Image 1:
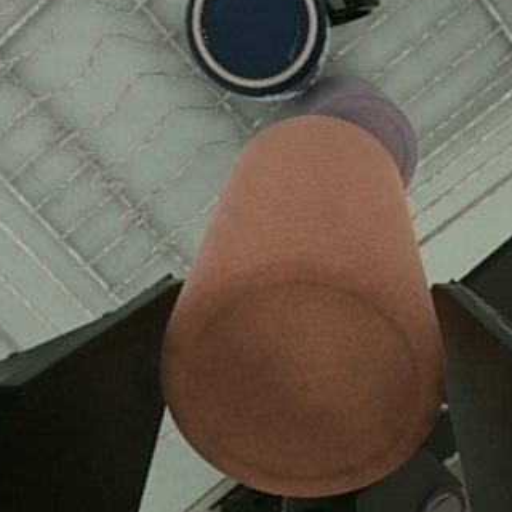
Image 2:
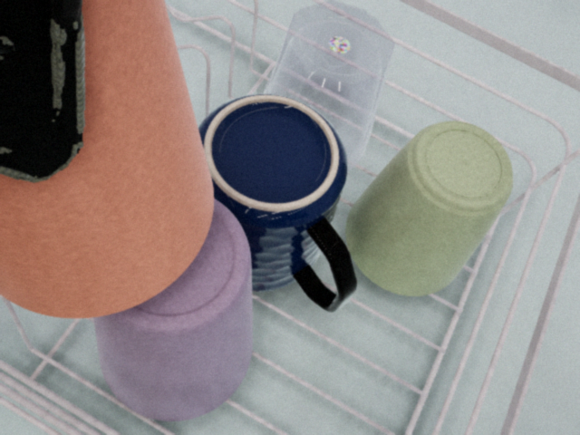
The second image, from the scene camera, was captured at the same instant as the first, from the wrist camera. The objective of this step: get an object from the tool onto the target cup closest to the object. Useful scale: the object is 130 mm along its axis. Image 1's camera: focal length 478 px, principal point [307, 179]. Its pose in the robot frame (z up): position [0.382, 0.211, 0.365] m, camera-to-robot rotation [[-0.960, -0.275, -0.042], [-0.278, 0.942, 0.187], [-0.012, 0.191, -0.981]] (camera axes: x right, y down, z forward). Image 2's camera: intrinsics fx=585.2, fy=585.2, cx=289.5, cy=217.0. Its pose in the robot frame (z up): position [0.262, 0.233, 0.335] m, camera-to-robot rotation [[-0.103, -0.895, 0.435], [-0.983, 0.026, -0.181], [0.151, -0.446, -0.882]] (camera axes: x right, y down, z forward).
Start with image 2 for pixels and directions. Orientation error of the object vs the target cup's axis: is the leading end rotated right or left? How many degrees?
right, 4°
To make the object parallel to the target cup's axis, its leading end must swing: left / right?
left
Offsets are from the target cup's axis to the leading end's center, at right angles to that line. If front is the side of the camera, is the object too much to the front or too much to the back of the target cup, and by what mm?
Too much to the back, 20.6 mm.
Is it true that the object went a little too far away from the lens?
Yes
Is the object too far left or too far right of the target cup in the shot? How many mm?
Left, 23.8 mm
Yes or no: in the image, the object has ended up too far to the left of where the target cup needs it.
Yes
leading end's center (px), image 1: [313, 204]
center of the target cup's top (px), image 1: [359, 156]
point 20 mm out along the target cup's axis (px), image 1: [363, 162]
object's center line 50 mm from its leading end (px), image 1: [310, 245]
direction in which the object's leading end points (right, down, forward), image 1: [0.03, -0.26, 0.96]
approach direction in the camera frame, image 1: [0.01, -0.19, 0.98]
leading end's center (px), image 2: [92, 202]
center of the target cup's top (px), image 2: [171, 253]
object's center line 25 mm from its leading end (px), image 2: [75, 166]
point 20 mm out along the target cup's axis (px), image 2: [169, 231]
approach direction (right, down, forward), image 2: [-0.15, 0.45, 0.88]
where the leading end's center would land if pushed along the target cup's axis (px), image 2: [98, 218]
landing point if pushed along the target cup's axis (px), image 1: [313, 198]
